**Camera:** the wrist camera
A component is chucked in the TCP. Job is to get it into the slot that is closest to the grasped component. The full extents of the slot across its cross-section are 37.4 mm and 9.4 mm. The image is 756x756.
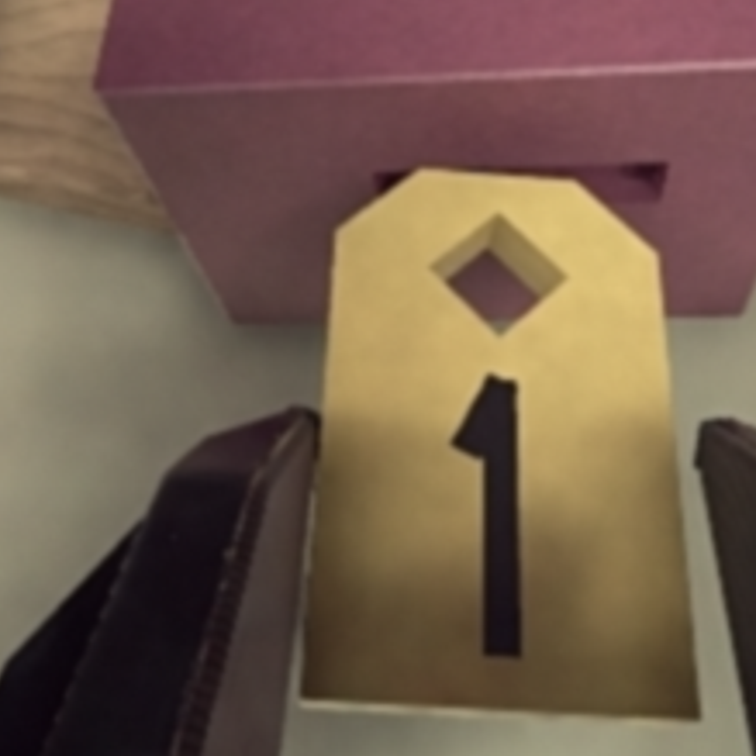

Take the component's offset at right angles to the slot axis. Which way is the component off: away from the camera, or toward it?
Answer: toward
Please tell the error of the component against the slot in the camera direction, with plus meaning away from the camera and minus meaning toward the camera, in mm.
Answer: -10.6 mm
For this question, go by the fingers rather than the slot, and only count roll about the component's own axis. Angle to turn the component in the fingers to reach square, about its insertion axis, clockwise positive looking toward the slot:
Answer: -5°
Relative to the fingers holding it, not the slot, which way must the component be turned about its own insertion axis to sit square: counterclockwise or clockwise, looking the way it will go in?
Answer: Counterclockwise
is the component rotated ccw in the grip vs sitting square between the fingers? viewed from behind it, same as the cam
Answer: no
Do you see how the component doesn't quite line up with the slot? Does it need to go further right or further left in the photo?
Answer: It needs to go further right.
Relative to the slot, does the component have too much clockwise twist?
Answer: Yes.
